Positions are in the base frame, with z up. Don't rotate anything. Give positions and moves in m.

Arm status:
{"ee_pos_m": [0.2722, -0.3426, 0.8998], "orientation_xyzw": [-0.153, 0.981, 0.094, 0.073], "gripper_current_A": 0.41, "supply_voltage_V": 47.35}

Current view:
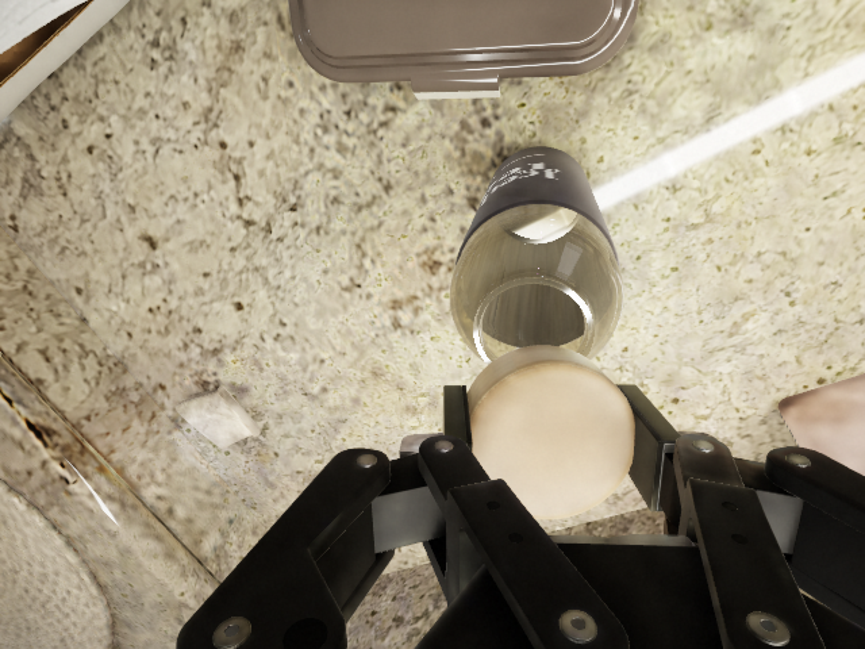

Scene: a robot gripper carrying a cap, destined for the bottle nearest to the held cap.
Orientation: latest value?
[-0.153, 0.981, 0.094, 0.073]

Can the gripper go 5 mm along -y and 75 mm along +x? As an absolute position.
[0.3472, -0.3476, 0.8998]
